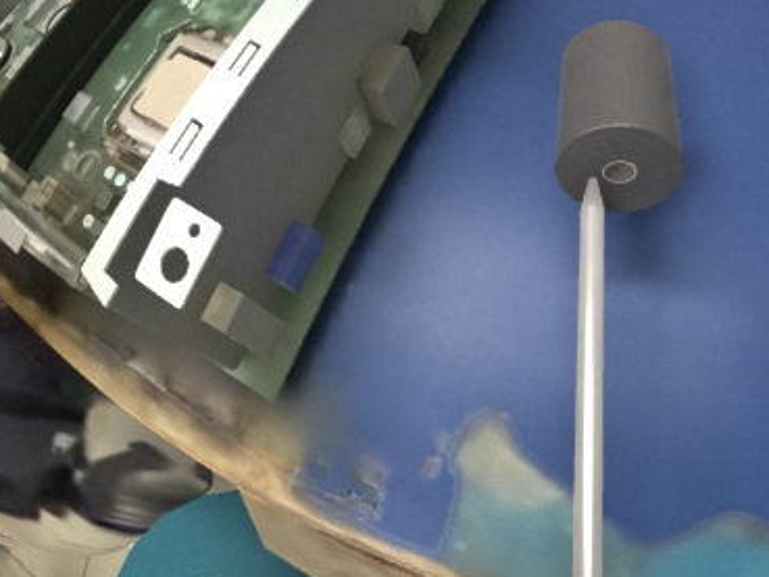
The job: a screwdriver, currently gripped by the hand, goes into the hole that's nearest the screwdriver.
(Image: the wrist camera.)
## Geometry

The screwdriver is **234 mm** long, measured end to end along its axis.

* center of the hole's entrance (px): [619, 172]
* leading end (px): [592, 178]
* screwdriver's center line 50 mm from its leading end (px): [588, 348]
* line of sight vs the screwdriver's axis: 53°
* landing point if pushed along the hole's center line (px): [593, 171]
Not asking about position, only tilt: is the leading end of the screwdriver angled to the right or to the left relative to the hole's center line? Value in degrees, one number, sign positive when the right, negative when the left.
1
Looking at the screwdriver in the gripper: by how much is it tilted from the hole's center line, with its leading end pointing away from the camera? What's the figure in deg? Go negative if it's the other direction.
-5
